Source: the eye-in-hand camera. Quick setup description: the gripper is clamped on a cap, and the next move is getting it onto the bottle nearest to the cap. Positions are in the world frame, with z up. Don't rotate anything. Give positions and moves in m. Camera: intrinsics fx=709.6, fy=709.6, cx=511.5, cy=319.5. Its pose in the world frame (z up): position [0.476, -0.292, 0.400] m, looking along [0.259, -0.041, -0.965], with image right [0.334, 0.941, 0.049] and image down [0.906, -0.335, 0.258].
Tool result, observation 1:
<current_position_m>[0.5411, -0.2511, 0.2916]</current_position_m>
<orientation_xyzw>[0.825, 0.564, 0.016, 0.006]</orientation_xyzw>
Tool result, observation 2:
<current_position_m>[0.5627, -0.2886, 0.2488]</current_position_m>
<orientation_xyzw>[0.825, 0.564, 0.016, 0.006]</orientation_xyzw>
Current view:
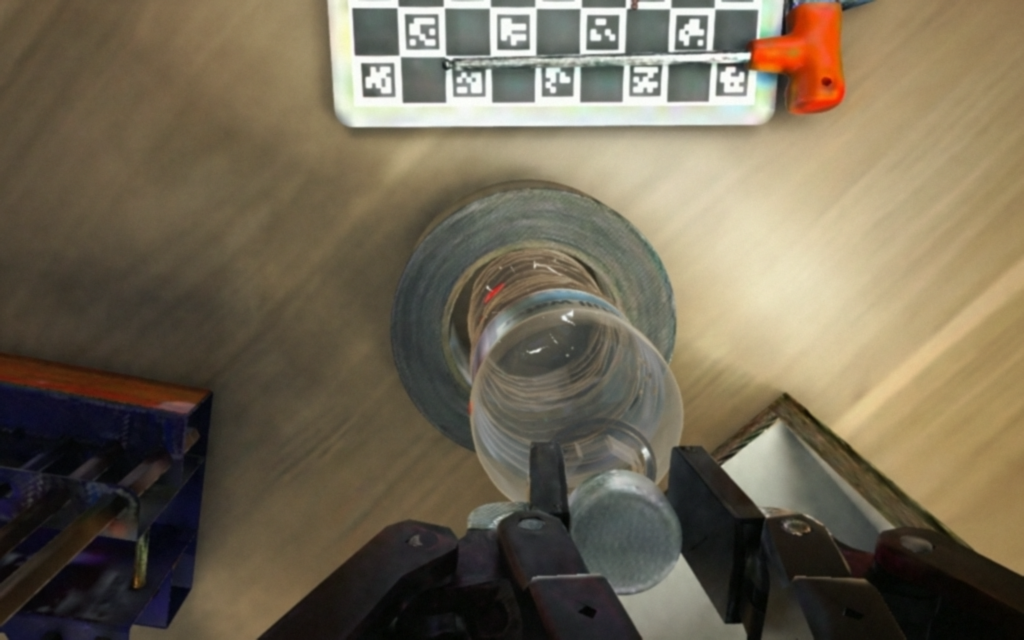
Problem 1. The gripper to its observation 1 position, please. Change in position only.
[-0.0216, 0.0375, 0.0428]
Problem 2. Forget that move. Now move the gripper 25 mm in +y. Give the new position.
[0.5627, -0.2636, 0.2488]
